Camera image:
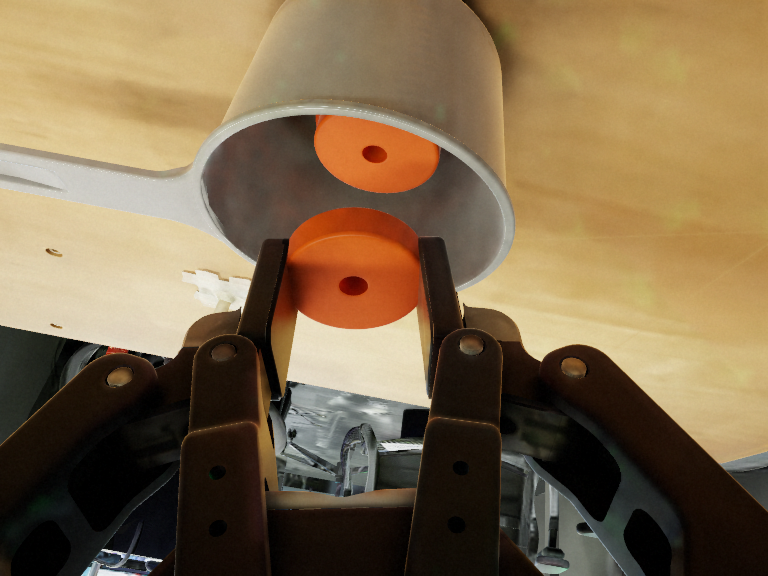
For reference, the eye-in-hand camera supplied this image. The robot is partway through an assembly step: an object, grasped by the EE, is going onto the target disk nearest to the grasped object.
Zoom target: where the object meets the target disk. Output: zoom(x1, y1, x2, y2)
zoom(180, 20, 520, 360)
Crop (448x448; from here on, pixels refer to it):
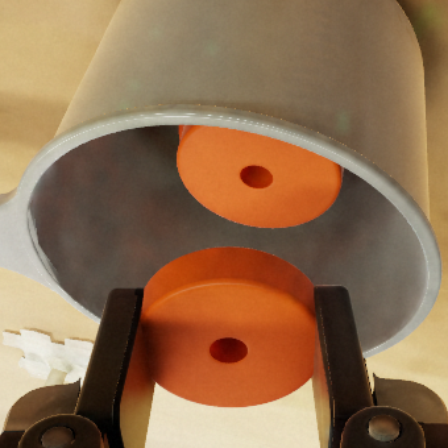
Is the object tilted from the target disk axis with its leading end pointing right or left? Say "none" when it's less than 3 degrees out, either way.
left
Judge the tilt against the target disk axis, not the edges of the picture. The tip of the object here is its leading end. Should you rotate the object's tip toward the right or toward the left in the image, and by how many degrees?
Toward the right, 7°
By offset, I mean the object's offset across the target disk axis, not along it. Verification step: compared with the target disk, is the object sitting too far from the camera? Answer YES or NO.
YES
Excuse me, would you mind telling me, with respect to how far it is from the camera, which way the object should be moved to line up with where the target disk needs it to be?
Nearer the camera
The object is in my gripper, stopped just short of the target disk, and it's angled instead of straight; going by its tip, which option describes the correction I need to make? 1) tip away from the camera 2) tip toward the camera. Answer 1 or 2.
2
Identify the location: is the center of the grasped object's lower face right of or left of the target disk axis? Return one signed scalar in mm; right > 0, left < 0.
0.0
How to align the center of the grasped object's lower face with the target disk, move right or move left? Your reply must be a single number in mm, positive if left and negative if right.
0.0
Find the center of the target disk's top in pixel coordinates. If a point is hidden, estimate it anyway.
[258, 177]
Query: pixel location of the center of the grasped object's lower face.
[231, 314]
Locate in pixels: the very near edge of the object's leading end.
[241, 244]
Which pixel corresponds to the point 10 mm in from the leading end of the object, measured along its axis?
[230, 351]
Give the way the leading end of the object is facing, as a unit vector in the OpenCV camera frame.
[-0.02, -0.75, 0.66]
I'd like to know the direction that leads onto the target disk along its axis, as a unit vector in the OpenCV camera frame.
[0.14, -0.87, 0.47]
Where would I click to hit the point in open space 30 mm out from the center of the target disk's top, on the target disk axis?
[236, 289]
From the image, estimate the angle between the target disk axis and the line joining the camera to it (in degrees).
49
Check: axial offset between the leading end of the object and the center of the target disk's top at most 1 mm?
no
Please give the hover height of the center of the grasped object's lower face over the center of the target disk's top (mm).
34.5
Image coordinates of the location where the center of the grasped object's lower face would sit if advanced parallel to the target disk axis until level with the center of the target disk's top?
[256, 184]
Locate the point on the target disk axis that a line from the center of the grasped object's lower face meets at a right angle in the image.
[232, 308]
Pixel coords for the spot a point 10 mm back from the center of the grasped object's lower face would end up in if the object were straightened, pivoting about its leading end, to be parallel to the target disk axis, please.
[222, 358]
